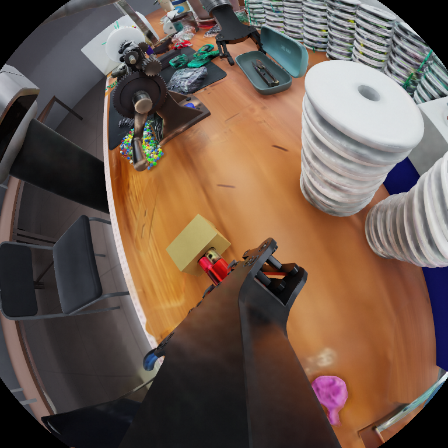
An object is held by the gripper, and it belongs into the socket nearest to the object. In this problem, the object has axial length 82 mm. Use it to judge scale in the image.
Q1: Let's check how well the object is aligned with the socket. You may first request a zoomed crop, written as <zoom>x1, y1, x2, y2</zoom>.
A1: <zoom>160, 210, 260, 310</zoom>
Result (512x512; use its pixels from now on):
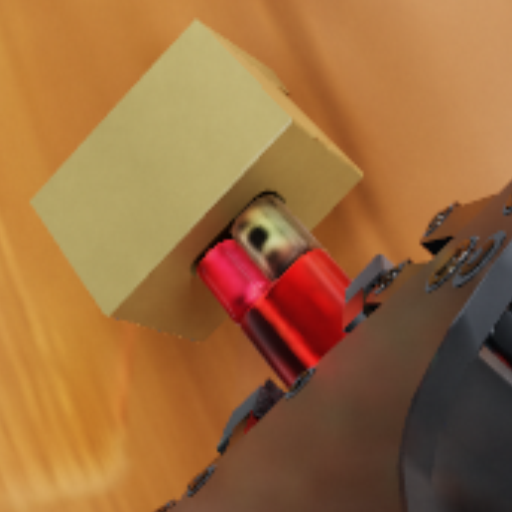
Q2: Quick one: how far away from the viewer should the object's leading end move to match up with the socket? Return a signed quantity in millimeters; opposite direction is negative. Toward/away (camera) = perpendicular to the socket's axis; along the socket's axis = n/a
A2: 2.0
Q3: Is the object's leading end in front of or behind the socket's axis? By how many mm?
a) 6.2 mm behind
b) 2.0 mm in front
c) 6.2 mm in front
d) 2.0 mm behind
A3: b
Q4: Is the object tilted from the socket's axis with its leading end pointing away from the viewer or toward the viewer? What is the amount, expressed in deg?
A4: 7 degrees away
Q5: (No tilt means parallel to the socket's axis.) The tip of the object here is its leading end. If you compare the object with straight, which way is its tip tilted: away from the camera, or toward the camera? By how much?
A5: Away from the camera, 7 degrees
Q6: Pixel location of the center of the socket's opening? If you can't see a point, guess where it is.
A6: (238, 236)
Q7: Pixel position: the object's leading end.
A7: (237, 235)
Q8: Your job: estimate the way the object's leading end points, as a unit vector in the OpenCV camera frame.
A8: [-0.56, -0.51, 0.65]
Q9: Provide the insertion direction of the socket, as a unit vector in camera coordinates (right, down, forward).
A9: [-0.61, -0.57, 0.55]
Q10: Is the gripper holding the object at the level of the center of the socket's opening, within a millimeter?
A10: yes
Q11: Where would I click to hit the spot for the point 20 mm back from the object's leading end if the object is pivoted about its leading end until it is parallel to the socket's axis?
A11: (300, 309)
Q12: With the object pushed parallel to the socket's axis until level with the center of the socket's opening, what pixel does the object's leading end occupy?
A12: (235, 232)
